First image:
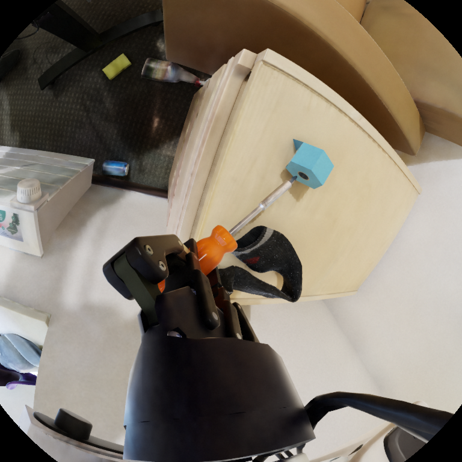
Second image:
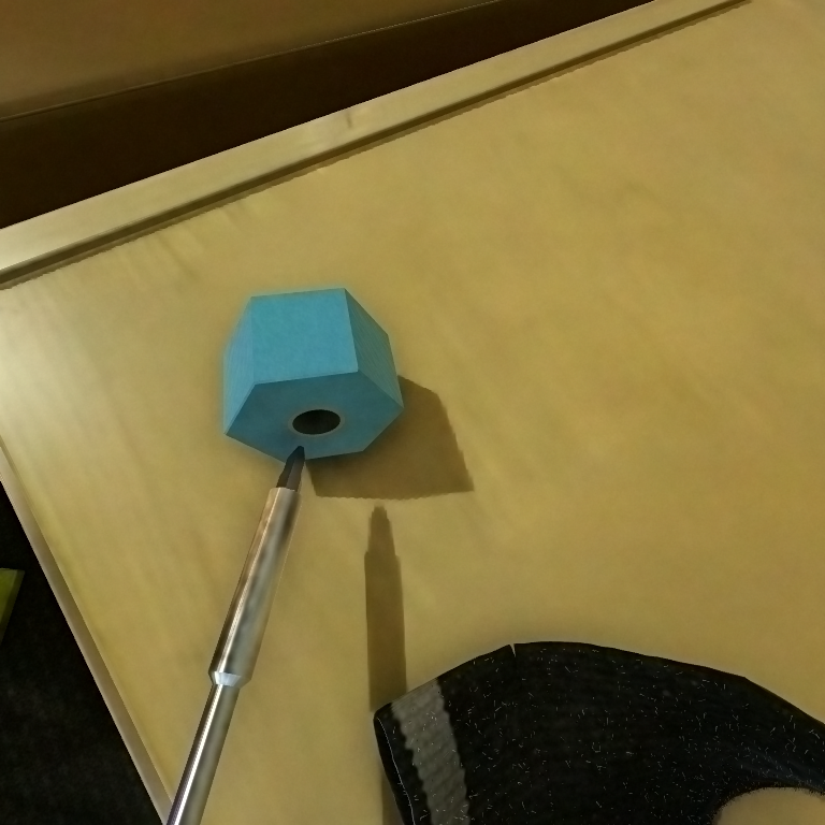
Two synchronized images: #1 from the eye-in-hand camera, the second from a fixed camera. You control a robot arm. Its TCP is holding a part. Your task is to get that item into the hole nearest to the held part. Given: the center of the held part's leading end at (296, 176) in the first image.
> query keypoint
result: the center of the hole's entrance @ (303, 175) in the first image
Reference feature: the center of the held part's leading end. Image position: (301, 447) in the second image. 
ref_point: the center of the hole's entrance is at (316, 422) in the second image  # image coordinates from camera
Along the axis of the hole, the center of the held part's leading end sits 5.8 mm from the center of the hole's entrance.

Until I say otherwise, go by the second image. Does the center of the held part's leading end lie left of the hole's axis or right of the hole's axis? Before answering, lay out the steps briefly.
Leading end at (301, 447), hole at (316, 422)
Gap along the axis ≈ 5.8 mm
Pushed straight in, it lands at (299, 430)
Its miss has a component of 17.8 px left
Scale that way ≈ 3.47 px/mm
Offset = 17.8 / 3.47 = 5.1 mm
Final answer: Left

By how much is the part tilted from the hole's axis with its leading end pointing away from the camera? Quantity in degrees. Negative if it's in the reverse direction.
3

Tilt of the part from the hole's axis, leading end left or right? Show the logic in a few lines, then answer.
Leading end at (301, 447)
50 mm back along its center line: (244, 629)
If it were straight, that would be at (317, 630)
The difference has a component of 72.5 px left
At about 4.46 px/mm, that's 72.5 / 4.46 = 16.3 mm
Its back end leans asin(16.3 / 50) = 19° that way, so its leading end points right
Final answer: Right

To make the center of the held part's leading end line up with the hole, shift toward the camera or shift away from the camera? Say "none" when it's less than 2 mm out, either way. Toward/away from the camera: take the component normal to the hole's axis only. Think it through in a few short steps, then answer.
The second image: leading end at (301, 447), hole at (316, 422)
The first image: leading end at (296, 176), hole at (303, 175)
Let g be the gap along the axis, d the offset away from the second image's camera, and s the offset to the right in the second image
s ≈ -5.1 mm
In the second image it looks 6.7 mm out along the axis: 0.85 g + 0.52 d + 0.01 s = 6.7
In the first image it looks -6.2 mm across the axis (right is positive): -0.67 d + 0.74 s = -6.2
Solving: g = 5.7 mm, d = 3.6 mm
Final answer: Toward
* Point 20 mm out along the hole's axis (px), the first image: (294, 189)
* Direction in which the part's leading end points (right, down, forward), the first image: [0.74, -0.64, 0.20]
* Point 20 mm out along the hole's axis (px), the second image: (323, 484)
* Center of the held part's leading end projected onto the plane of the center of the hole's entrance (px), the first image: (299, 172)

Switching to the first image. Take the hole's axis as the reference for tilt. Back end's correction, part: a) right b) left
a

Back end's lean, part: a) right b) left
b
